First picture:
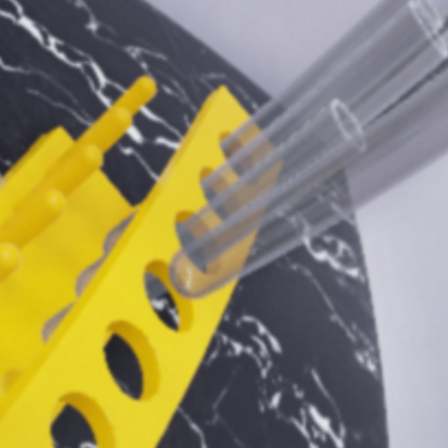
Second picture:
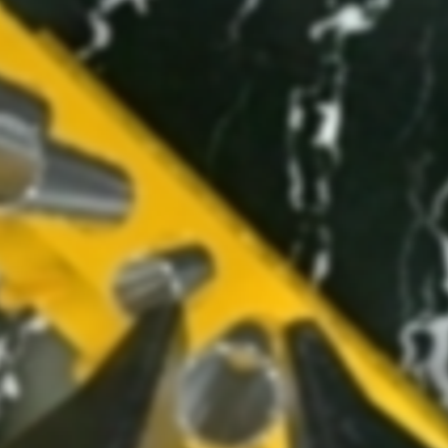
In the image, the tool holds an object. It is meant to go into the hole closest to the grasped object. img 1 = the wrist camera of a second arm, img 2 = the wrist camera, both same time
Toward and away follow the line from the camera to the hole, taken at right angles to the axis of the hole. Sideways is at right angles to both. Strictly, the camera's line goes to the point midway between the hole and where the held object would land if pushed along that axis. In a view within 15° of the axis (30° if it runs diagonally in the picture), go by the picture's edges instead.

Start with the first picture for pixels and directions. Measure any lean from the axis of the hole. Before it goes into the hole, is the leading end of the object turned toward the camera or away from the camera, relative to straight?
toward

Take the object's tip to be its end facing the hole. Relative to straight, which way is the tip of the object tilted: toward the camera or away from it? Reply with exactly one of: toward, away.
toward

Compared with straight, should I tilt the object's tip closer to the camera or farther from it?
Farther from the camera.

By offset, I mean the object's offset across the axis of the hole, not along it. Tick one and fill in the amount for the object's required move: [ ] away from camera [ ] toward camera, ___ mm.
Toward camera, 2.9 mm

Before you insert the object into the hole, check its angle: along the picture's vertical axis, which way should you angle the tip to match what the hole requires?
Down

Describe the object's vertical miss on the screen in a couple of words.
Too far up
